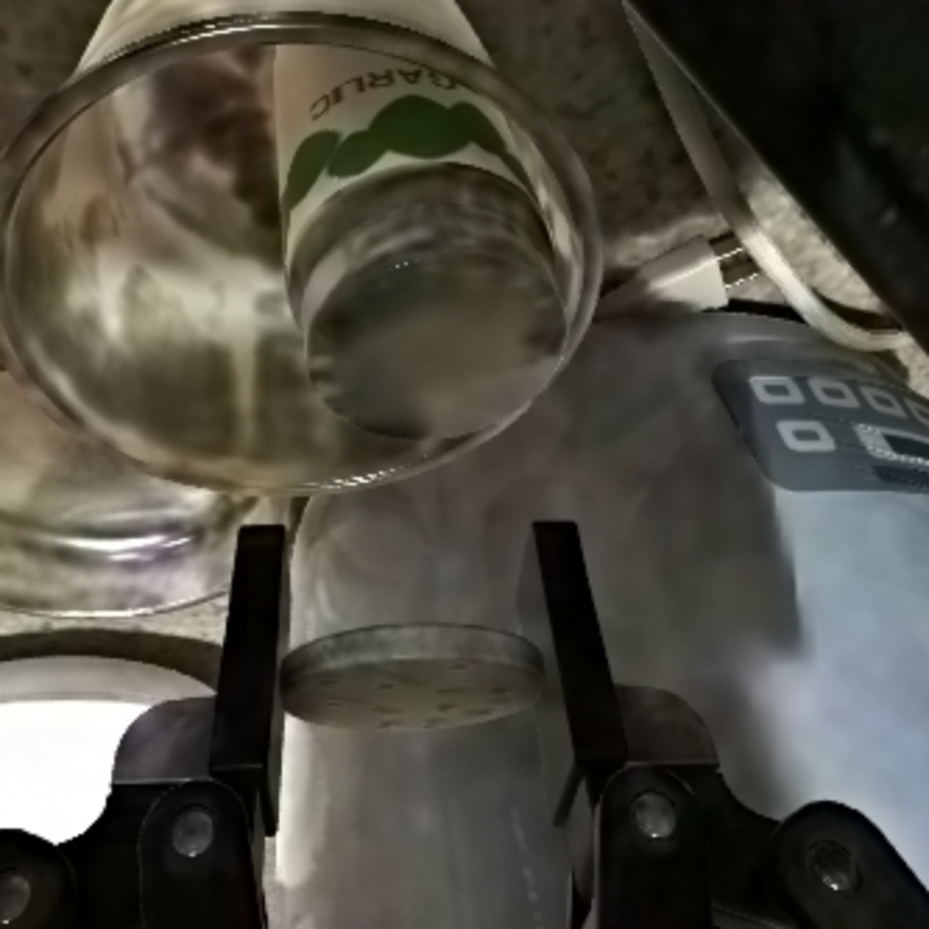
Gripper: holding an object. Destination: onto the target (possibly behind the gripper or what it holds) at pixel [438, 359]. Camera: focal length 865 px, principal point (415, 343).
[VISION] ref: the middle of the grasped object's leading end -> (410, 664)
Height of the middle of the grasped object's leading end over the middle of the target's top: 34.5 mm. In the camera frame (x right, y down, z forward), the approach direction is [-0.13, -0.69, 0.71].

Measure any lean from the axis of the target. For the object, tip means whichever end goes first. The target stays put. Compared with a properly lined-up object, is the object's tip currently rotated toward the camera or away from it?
The tip is rotated 8.7° toward the camera.

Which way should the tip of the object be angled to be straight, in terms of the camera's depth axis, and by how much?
Away from the camera, 8.7°

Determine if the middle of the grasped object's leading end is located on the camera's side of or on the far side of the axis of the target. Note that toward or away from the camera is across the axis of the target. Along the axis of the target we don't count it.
far side

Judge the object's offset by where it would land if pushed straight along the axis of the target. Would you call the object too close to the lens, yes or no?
No

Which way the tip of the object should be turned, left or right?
It should be turned to the left.

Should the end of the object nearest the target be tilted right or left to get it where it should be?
left
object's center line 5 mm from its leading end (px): (412, 700)
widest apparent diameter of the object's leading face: 266 px
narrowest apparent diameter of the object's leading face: 79 px
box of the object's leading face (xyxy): [276, 619, 542, 699]
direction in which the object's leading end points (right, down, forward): [-0.05, -0.80, 0.59]
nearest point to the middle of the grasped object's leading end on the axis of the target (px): (479, 553)
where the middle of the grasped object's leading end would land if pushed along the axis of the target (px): (386, 476)
